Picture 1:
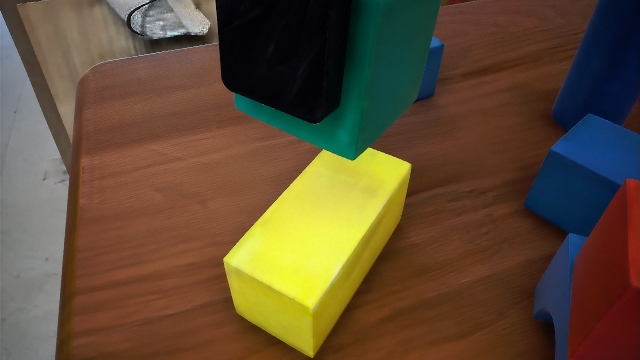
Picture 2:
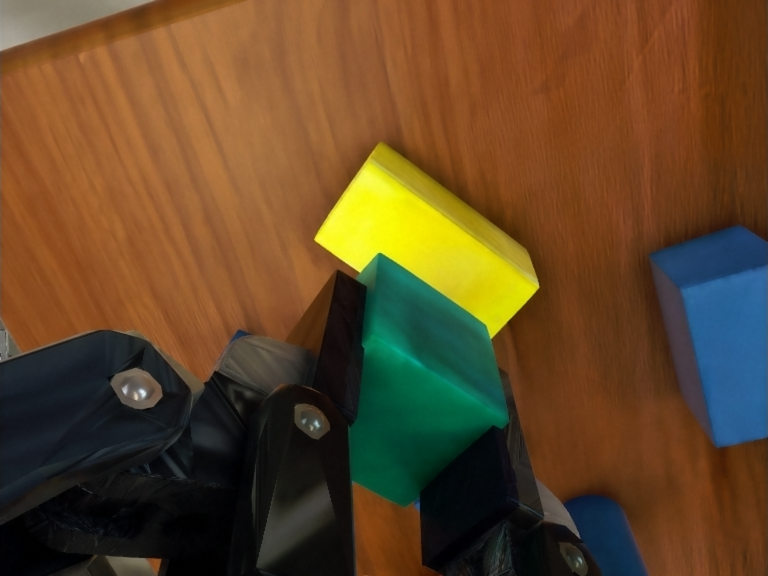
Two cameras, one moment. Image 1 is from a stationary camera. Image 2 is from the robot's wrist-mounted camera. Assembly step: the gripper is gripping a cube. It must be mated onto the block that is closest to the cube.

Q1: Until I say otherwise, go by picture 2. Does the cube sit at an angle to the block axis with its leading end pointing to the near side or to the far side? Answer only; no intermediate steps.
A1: near side
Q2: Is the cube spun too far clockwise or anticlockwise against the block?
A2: clockwise
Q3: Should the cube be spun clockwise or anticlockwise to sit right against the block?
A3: anticlockwise
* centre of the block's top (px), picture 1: (326,206)
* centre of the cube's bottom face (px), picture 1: (329,104)
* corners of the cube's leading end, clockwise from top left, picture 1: (233,109), (312,60), (418,99), (353,164)
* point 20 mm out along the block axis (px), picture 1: (327,154)
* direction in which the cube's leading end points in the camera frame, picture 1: [-0.07, 0.75, 0.65]
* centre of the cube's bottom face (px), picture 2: (393,333)
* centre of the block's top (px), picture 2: (426,264)
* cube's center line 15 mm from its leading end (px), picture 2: (392,376)
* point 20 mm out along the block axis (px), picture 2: (425,294)
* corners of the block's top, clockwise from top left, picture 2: (368,160), (542,287), (477,354), (311,240)
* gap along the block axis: 40.0 mm
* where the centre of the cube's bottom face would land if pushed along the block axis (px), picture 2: (403,263)
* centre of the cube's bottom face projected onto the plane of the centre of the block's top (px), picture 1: (328,223)
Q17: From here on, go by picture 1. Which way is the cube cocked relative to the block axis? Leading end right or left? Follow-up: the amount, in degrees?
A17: 4° left
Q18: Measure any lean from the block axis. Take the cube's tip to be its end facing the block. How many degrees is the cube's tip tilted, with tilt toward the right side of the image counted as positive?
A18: -4°
